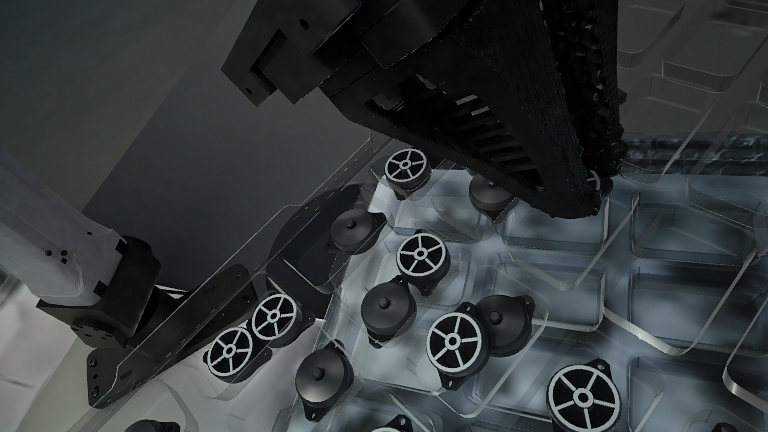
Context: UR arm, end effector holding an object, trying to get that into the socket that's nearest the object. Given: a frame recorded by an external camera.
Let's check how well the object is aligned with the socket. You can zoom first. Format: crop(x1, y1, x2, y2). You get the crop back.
crop(420, 110, 690, 380)
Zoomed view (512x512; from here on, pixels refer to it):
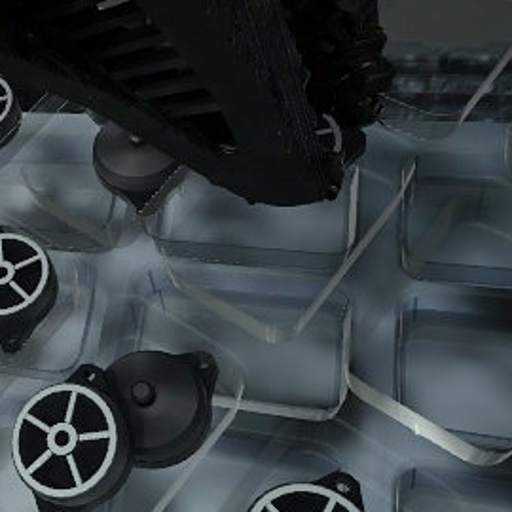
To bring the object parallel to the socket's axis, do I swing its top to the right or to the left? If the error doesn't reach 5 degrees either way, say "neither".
neither
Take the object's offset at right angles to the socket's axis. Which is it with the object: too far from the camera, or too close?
Too far from the camera, 8.3 mm.
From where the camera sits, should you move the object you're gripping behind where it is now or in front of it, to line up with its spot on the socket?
In front
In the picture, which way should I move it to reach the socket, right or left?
right
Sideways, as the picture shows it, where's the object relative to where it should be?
Too far left
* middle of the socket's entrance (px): [286, 204]
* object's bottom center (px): [283, 161]
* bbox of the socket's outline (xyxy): [147, 92, 429, 336]
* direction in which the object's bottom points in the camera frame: [0.26, 0.55, 0.79]
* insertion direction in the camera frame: [0.29, 0.56, 0.78]
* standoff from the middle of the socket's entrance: 1.2 mm
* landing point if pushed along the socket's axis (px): [283, 165]
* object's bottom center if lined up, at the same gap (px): [286, 200]
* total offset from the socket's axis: 8.3 mm
